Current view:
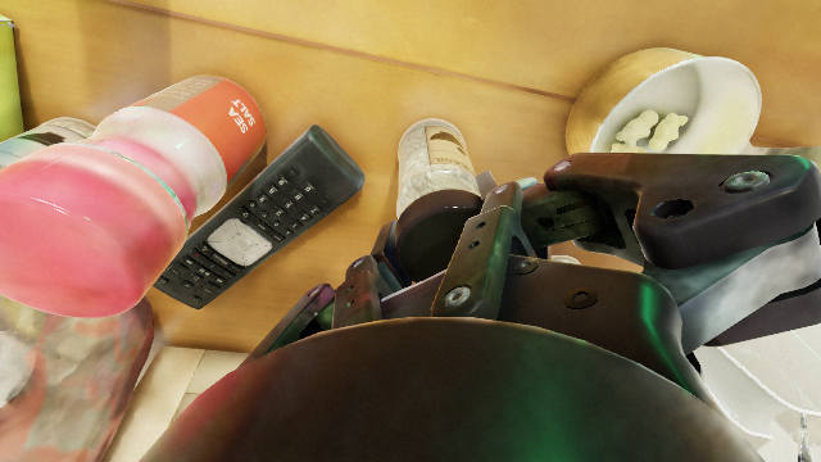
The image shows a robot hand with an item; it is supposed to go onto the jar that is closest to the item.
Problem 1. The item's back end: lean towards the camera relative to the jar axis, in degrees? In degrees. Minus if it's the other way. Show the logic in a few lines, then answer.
Leading end at [446, 233]
10 mm back along its center line: [449, 248]
If it were straight, that would be at [448, 248]
The difference has a component of 0.2 px further from the camera
At about 1.85 px/mm, that's 0.2 / 1.85 = 0.1 mm
Its back end leans asin(0.1 / 10) = 1° that way, so its leading end points nearer to the camera
Answer: -1

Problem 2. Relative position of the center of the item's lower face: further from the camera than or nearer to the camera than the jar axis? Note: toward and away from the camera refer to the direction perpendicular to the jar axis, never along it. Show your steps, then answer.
Leading end at [446, 233], jar at [441, 212]
Gap along the axis ≈ 21.6 mm
Pushed straight on, it lands at [441, 206]
Its miss has a component of 5.8 px nearer to the camera
Scale that way ≈ 1.7 px/mm
Offset = 5.8 / 1.7 = 3.4 mm
Answer: nearer

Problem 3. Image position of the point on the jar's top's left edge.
[397, 219]

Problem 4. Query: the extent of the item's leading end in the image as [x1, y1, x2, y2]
[394, 188, 497, 270]

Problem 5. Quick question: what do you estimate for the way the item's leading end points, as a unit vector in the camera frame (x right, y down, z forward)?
[-0.05, -0.61, 0.79]
